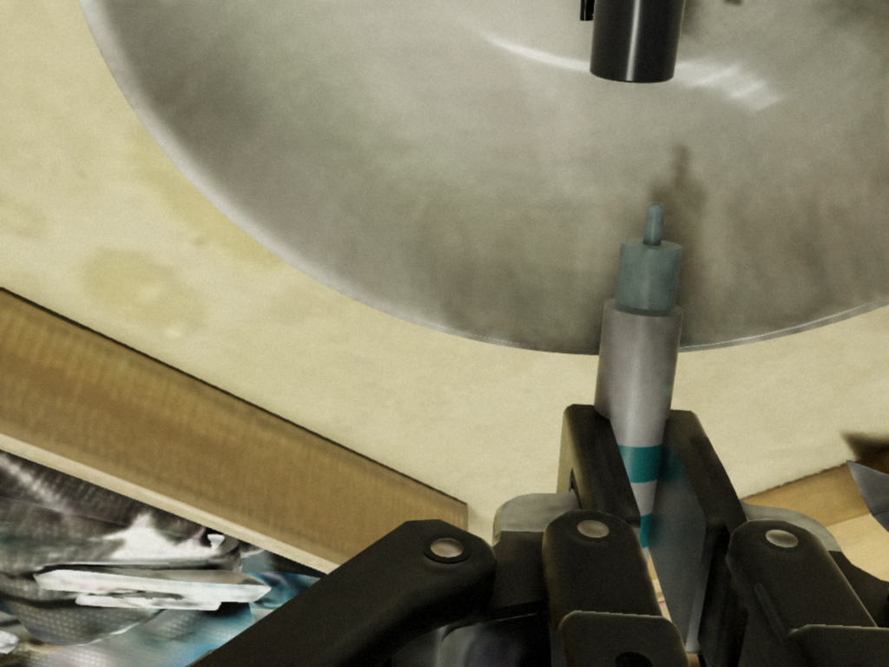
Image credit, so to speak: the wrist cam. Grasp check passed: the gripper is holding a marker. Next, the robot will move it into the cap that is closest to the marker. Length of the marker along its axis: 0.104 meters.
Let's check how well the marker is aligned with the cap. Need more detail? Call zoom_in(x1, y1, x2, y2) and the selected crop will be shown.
zoom_in(419, 0, 889, 470)
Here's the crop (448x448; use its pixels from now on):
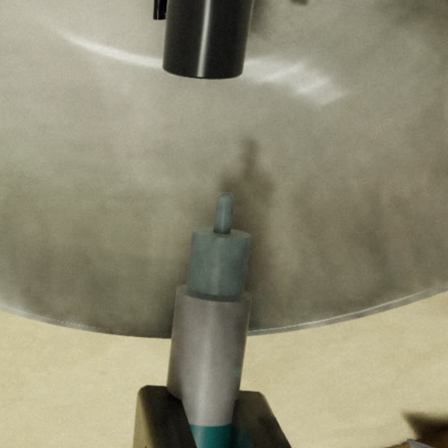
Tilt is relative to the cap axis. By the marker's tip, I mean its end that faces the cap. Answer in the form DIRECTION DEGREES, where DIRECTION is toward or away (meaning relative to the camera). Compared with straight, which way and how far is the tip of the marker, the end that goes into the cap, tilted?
away 10
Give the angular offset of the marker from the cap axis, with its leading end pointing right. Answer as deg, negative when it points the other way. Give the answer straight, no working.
0
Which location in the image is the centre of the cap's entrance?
(202, 71)
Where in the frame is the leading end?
(226, 192)
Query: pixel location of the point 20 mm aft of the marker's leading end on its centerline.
(212, 311)
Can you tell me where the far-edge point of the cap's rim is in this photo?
(203, 65)
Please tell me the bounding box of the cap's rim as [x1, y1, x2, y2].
[167, 64, 237, 78]
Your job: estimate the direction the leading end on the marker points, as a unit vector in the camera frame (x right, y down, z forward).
[0.06, -0.96, -0.27]
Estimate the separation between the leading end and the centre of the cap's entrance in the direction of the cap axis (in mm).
18.5
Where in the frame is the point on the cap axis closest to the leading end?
(189, 187)
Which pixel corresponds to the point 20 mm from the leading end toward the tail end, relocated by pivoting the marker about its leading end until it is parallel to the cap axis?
(211, 305)
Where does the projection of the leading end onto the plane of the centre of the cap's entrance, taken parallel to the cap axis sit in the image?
(241, 75)
